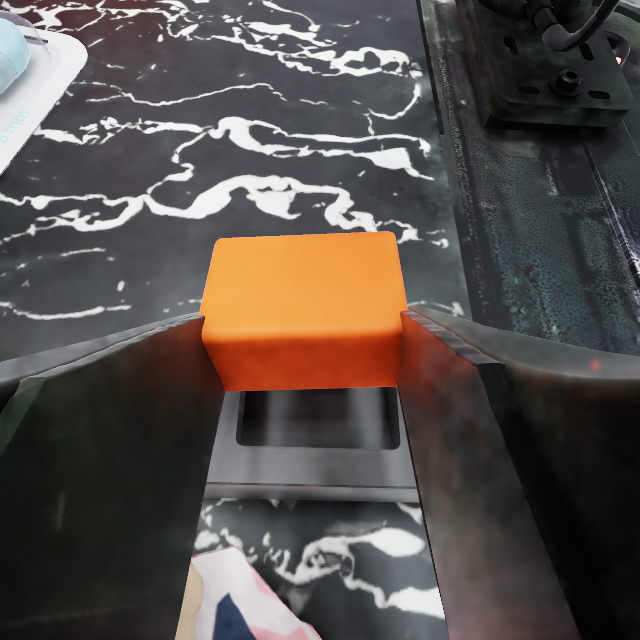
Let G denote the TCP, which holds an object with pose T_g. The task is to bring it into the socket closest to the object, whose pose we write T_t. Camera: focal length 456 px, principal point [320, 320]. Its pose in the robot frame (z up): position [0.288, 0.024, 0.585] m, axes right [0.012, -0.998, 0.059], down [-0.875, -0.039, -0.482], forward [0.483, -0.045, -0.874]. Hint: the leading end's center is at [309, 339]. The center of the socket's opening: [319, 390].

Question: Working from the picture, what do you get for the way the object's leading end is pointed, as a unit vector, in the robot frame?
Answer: [-0.20, -0.11, -0.97]
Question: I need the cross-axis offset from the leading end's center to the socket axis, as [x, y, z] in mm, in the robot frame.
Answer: [-6.2, -3.8, 0.0]
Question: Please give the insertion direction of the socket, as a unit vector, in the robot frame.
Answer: [0.00, 0.00, -1.00]
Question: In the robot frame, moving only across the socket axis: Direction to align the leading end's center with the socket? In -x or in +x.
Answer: -x
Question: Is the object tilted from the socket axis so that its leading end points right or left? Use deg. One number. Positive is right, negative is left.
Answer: 7
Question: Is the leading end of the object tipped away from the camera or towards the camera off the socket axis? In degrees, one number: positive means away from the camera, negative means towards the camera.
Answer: -11
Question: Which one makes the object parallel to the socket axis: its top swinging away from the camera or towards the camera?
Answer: towards
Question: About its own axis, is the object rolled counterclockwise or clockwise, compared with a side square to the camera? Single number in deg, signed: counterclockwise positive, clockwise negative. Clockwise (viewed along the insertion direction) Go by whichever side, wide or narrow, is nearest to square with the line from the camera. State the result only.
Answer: -6
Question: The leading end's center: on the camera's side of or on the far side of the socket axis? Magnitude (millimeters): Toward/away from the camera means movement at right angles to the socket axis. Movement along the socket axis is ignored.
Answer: 5.8 mm to the far side
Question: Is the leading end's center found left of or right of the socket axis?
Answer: left
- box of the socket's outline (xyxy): [234, 336, 401, 449]
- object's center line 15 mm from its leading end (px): [305, 298]
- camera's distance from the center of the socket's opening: 13.3 cm
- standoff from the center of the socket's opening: 20.3 mm
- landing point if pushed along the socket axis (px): [306, 369]
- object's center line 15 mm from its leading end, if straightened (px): [312, 309]
